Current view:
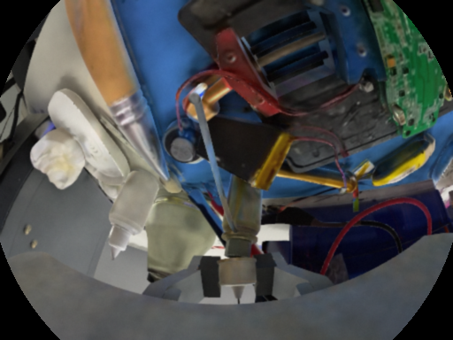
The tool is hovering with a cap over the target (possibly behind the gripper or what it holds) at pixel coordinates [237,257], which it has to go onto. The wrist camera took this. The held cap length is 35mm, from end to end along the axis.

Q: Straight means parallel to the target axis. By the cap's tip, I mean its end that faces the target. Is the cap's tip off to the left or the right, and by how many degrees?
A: The left, 10°
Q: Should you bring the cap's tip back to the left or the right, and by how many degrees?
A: The right, 10°
